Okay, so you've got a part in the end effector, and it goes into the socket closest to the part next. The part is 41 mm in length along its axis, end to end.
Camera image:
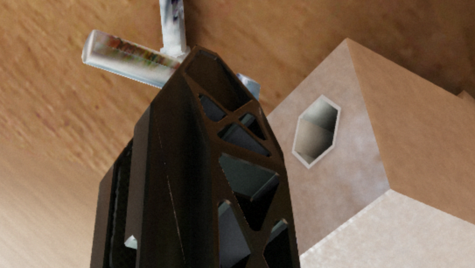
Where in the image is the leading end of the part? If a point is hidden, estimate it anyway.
(247, 100)

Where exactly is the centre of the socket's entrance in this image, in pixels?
(315, 130)

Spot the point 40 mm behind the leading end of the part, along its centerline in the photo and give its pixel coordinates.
(92, 46)

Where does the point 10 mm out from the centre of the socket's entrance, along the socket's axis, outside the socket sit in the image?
(283, 116)

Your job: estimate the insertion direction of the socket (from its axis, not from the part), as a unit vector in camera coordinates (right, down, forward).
[0.84, 0.37, 0.40]

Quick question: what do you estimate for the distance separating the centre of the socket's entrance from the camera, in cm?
15.5 cm

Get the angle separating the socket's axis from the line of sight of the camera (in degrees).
56°

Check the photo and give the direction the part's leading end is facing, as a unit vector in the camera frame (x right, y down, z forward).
[0.83, 0.29, 0.48]

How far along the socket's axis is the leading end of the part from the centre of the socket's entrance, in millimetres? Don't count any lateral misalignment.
19.8 mm

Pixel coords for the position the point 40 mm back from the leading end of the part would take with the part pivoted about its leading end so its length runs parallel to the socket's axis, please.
(93, 32)

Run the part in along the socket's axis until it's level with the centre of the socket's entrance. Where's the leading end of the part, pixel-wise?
(311, 128)

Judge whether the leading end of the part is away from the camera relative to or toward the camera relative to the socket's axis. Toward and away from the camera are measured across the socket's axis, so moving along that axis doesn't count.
away

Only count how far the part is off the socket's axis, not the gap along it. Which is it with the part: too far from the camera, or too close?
Too far from the camera, 1.9 mm.

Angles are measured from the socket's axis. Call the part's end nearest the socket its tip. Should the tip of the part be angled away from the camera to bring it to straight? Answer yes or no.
no

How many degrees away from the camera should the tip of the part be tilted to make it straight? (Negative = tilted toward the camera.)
-5°

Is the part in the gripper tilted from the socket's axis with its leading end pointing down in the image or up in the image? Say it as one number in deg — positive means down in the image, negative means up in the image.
-4
